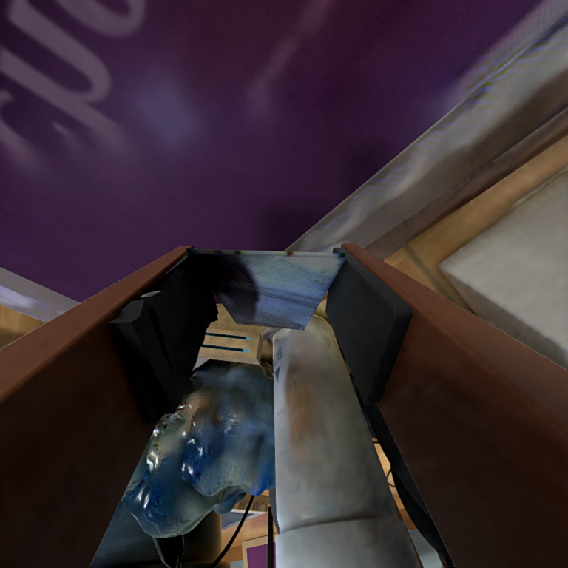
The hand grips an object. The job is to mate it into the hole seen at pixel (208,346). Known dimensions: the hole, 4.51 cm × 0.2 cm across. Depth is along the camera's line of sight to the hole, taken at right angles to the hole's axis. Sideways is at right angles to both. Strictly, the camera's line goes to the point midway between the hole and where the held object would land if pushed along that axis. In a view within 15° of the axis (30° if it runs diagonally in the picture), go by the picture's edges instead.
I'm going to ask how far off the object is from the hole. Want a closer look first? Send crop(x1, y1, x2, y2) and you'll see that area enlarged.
crop(80, 110, 400, 430)
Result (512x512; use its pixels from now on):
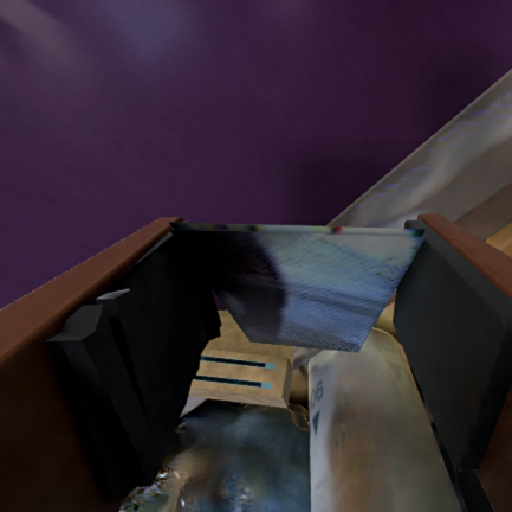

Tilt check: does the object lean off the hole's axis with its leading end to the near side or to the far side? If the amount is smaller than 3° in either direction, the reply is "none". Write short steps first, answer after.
If it were straight, the object would be seen about 17° from end-on
It's seen about 12° from end-on
Its rear end leans 17 - 12 = 5° to the near side, so its leading end points to the far side
Answer: Far side

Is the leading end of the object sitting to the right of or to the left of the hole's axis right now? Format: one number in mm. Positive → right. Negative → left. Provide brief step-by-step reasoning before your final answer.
Leading end at (304, 346), hole at (205, 378)
Gap along the axis ≈ 3.4 mm
Pushed straight in, it lands at (304, 349)
Its miss has a component of 100.8 px right
Scale that way ≈ 2.59 px/mm
Offset = 100.8 / 2.59 = 38.9 mm
Answer: 38.9

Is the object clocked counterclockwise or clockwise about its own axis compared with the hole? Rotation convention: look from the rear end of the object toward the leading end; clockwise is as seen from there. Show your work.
Across its leading end, its midline runs from (251, 341) to (358, 351)
Matched to the hole, that would run from (251, 340) to (358, 353)
So it's rolled about 2° counterclockwise
Answer: Counterclockwise

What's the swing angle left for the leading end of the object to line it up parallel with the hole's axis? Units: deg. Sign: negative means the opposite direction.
3

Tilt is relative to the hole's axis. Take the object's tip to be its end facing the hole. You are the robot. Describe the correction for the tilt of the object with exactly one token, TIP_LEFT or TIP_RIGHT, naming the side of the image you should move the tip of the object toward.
TIP_LEFT

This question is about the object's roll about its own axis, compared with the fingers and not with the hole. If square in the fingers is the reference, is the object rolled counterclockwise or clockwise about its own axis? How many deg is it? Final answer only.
Clockwise, 7°

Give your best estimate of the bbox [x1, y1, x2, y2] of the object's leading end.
[250, 342, 358, 352]

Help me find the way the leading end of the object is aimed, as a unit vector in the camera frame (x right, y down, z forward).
[-0.05, 0.41, 0.91]

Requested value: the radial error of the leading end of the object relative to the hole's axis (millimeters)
40.8 mm
